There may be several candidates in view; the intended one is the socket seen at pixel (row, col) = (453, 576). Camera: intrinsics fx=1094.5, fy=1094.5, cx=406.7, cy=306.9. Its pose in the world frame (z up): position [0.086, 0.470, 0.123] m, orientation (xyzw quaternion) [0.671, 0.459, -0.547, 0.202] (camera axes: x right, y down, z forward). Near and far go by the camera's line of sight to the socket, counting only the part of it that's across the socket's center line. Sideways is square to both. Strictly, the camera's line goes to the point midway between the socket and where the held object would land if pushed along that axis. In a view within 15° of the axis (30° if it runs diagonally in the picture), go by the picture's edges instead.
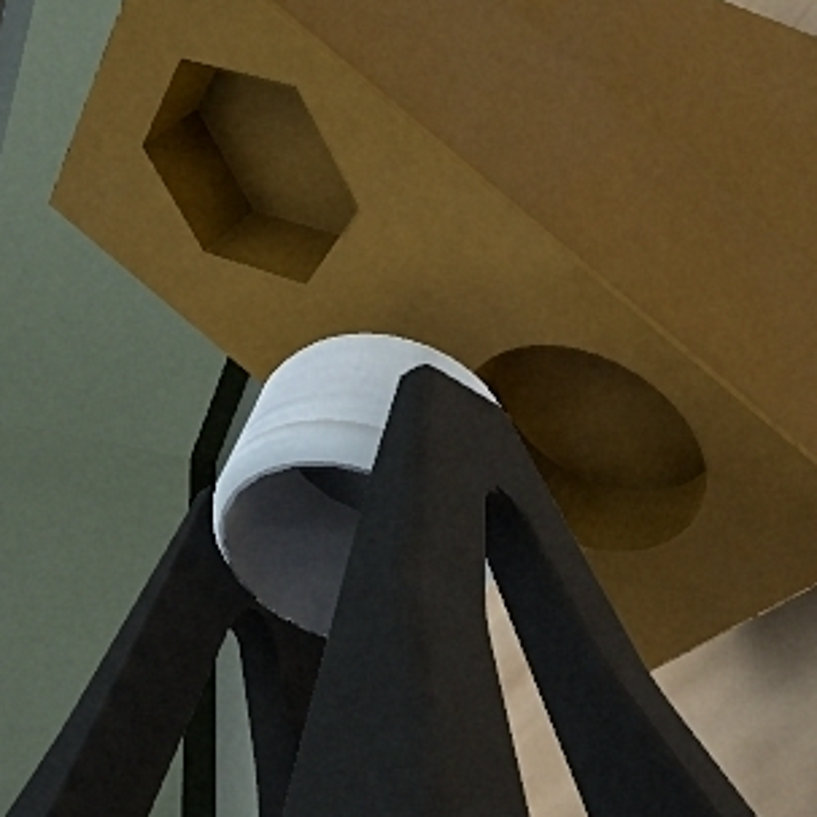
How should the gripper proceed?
Swing the gripped cap's back end 14 degrees left and 7 degrees away from the camera, pivoting on its leading end. Shift the gripped cap 21.9 mm right and 1.3 mm away from the camera. Then guide it straight in.

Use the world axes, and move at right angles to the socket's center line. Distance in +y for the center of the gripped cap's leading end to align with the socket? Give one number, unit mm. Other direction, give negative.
2.1

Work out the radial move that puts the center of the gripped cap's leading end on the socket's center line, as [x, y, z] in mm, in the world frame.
[11.3, 2.1, -18.7]

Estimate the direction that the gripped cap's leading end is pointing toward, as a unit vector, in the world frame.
[-0.91, -0.25, -0.32]
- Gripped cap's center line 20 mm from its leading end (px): [348, 548]
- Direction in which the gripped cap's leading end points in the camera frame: [0.21, -0.57, 0.80]
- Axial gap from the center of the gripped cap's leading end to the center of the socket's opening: 16.0 mm
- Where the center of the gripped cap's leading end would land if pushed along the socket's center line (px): [443, 357]
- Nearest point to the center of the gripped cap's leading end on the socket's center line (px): [531, 534]
